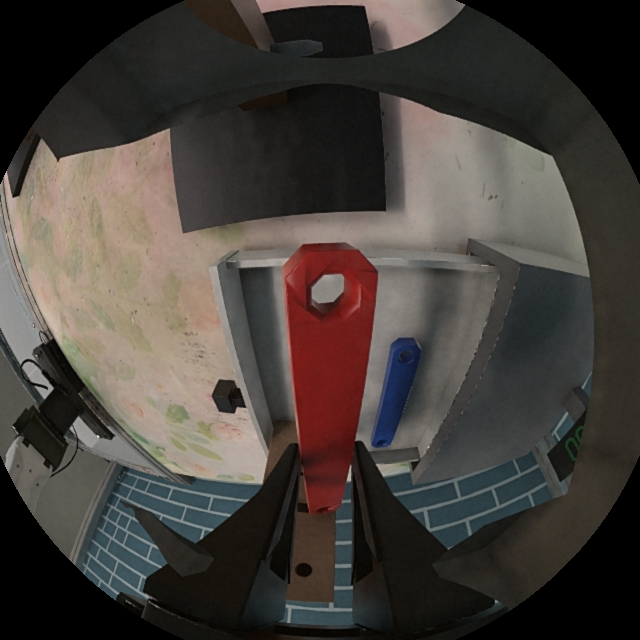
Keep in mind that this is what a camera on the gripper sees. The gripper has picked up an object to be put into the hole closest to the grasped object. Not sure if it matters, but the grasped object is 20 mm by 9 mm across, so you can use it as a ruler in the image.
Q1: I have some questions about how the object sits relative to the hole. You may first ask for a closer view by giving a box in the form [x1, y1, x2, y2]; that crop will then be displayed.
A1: [240, 420, 360, 540]
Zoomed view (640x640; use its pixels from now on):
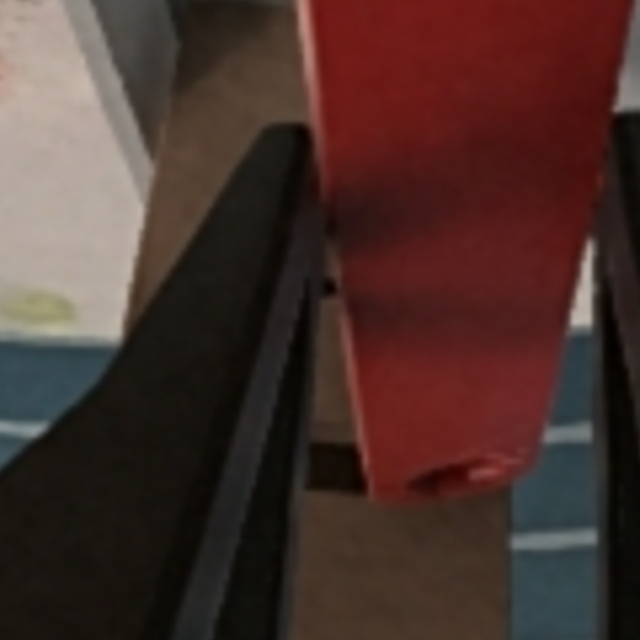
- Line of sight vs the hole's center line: 16°
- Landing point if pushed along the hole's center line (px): (447, 479)
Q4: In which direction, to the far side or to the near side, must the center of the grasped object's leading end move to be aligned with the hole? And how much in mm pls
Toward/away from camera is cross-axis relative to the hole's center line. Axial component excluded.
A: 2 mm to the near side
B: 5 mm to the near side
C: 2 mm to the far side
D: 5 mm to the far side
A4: D
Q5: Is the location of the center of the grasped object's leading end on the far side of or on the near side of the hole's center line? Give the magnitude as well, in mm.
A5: 5 mm to the near side
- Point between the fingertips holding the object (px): (454, 168)
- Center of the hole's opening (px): (364, 458)
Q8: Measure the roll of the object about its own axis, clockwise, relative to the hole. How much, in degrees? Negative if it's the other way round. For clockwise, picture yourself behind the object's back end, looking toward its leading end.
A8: -15
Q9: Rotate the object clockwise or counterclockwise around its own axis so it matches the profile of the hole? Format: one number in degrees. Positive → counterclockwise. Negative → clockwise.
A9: -15
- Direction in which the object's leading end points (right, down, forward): [0.00, 0.88, 0.47]
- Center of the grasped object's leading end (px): (446, 467)
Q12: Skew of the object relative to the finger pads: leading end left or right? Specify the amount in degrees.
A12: 0°
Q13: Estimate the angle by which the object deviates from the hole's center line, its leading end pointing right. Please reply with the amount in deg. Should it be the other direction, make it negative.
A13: -1
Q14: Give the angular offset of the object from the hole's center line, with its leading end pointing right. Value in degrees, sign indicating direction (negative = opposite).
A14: -1
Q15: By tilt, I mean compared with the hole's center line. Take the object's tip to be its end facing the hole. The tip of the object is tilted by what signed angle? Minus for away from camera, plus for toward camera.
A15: +2°
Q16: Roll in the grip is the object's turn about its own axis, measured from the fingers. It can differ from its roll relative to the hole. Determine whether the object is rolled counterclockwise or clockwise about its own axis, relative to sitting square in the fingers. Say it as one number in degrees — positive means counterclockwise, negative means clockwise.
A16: +15
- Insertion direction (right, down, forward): [0.02, 0.87, 0.50]
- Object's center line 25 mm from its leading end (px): (448, 405)
